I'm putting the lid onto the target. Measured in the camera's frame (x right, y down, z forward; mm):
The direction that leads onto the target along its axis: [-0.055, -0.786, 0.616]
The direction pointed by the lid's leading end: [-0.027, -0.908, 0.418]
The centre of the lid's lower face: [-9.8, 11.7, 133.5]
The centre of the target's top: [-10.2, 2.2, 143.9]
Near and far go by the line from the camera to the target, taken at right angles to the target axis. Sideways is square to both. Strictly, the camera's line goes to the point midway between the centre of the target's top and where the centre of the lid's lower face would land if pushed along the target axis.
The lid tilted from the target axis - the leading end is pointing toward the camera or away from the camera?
toward
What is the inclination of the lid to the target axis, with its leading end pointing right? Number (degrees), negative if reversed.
1
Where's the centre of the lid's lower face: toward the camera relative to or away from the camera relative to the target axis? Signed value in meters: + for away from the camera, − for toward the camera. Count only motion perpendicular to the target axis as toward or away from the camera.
-0.002
